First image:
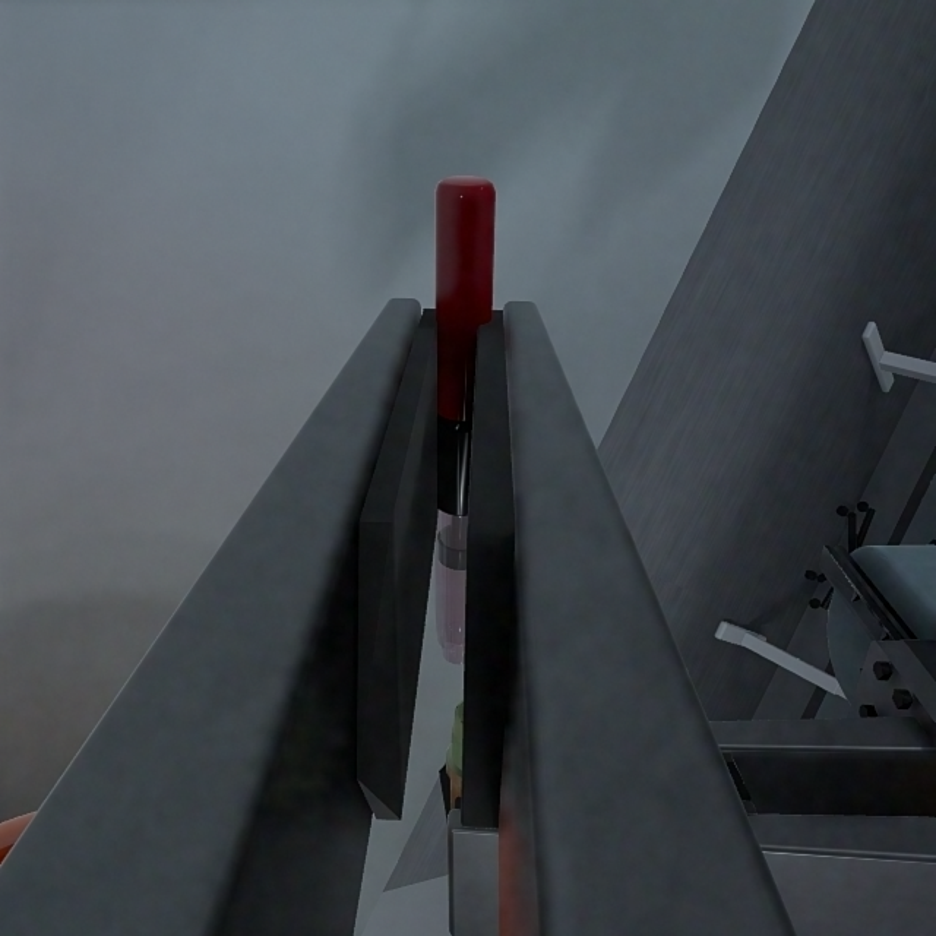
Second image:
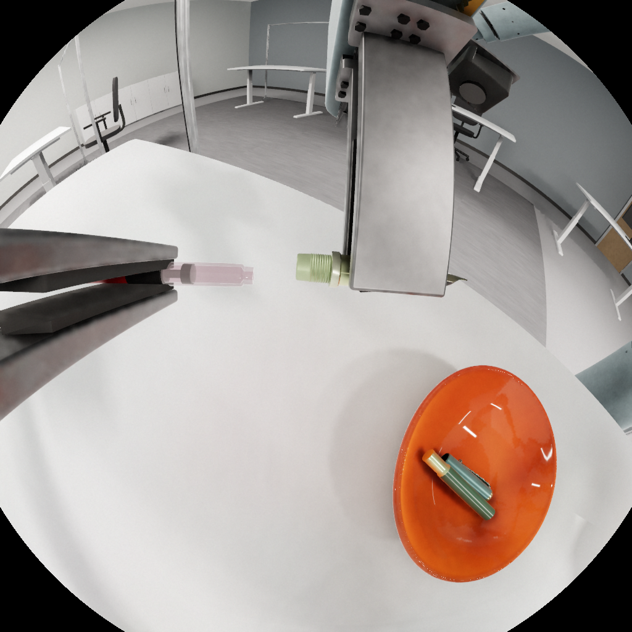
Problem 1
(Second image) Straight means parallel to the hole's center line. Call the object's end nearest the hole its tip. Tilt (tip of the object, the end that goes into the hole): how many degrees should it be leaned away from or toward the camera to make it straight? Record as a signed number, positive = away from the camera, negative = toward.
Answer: -6°
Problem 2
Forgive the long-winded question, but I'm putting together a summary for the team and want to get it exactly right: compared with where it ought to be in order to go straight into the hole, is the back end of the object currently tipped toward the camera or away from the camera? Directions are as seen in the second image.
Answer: Toward
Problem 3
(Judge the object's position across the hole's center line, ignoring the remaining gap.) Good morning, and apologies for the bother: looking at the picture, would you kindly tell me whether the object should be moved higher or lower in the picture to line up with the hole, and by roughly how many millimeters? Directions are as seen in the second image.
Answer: Higher, by 3.5 mm
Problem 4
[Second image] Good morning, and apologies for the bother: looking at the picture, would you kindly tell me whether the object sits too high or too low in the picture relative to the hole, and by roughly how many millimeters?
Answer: Too low, by 3.5 mm
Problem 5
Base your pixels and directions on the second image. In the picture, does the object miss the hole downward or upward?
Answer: It misses downward in the picture.
